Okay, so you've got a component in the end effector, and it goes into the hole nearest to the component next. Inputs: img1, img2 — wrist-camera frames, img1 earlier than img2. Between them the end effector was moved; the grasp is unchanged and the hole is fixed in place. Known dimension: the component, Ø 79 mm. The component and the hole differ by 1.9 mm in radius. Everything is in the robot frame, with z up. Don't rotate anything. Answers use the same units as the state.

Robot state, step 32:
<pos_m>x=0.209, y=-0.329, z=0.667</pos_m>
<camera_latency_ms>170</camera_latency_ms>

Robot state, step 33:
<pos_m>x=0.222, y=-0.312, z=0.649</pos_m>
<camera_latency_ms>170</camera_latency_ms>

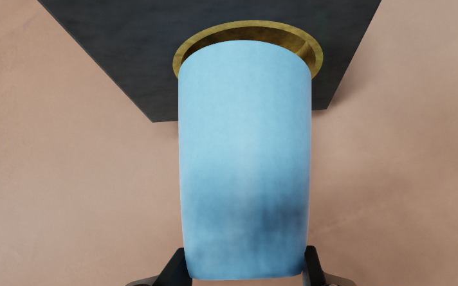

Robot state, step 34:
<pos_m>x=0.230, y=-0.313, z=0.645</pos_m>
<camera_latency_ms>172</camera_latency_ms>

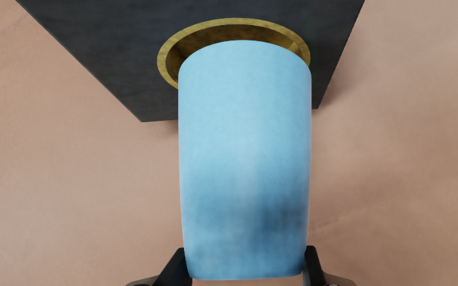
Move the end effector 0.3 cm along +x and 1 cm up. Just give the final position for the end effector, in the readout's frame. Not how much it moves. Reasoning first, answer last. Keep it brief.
Now at x=0.230, y=-0.313, z=0.645
Move by x=0.003, y=0.000, z=0.010
x: 0.230 + 0.003 = 0.233
y: -0.313 + 0.000 = -0.313
z: 0.645 + 0.010 = 0.655
Final answer: x=0.233, y=-0.313, z=0.655
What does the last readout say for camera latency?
172 ms
